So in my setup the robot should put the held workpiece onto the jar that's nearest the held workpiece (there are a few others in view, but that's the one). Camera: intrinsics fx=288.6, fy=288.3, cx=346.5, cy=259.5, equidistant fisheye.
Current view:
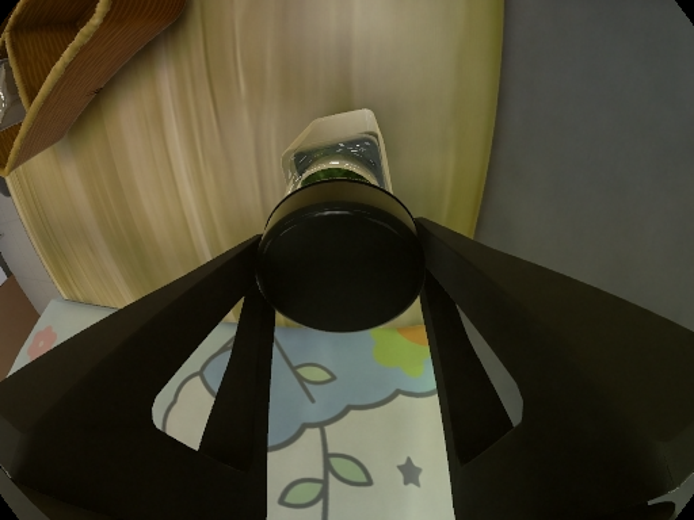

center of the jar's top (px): (335, 212)
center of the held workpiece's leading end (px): (341, 250)
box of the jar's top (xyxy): [282, 160, 389, 256]
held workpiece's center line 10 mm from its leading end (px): (340, 274)
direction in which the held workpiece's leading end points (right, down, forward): [0.00, -0.63, 0.78]
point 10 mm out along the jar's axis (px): (332, 226)
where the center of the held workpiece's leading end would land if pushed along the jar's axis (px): (345, 212)
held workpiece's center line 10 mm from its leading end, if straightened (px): (338, 273)
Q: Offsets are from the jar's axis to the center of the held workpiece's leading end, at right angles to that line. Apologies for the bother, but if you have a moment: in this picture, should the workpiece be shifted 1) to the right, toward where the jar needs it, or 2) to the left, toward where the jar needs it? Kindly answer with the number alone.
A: 2
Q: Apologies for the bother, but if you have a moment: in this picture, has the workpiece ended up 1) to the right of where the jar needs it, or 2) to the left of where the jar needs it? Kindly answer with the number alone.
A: 1
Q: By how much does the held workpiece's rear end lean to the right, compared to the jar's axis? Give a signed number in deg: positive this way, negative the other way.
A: +3
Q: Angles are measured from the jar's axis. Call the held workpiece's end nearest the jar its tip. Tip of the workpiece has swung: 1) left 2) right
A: 1
